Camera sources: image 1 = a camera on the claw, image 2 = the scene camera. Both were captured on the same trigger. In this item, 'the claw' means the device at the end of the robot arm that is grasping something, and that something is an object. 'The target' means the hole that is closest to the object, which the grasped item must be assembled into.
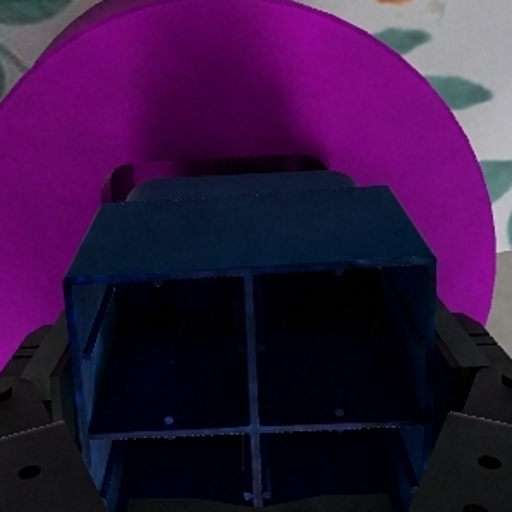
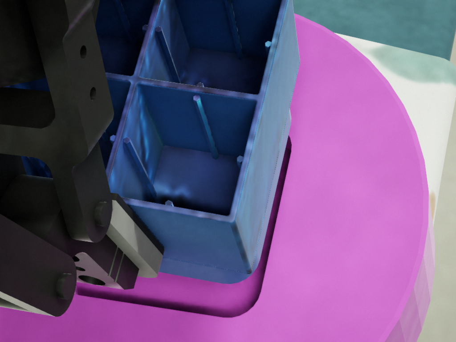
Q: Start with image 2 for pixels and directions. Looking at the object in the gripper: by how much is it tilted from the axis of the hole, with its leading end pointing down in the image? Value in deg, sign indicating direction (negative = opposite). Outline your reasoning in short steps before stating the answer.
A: Leading end at (175, 174)
50 mm back along its center line: (138, 89)
If it were straight, that would be at (119, 86)
The difference has a component of 4.4 px down in the image
At about 3.63 px/mm, that's 4.4 / 3.63 = 1.2 mm
Its tail end leans asin(1.2 / 50) = 1° that way, so its leading end points up in the image
Answer: -1
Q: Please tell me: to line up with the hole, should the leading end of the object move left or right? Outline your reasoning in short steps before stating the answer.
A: Leading end at (175, 174), hole at (175, 207)
Gap along the axis ≈ 8.2 mm
Pushed straight in, it lands at (183, 186)
Its miss has a component of 7.3 px right
Scale that way ≈ 3.37 px/mm
Offset = 7.3 / 3.37 = 2.2 mm
Answer: left
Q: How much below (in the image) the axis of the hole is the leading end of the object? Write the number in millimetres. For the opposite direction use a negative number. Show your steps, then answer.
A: Leading end at (175, 174), hole at (175, 207)
Gap along the axis ≈ 8.2 mm
Pushed straight in, it lands at (183, 186)
Its miss has a component of 19.6 px up in the image
Scale that way ≈ 3.17 px/mm
Offset = 19.6 / 3.17 = 6.2 mm
Answer: -6.2
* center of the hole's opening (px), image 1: (221, 271)
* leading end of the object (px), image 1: (247, 284)
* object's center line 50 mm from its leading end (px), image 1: (253, 412)
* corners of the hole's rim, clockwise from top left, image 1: (97, 165), (332, 151), (340, 372), (118, 382)
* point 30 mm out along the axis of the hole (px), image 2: (144, 161)
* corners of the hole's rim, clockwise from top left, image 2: (106, 106), (297, 124), (254, 322), (51, 290)
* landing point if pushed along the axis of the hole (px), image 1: (246, 272)
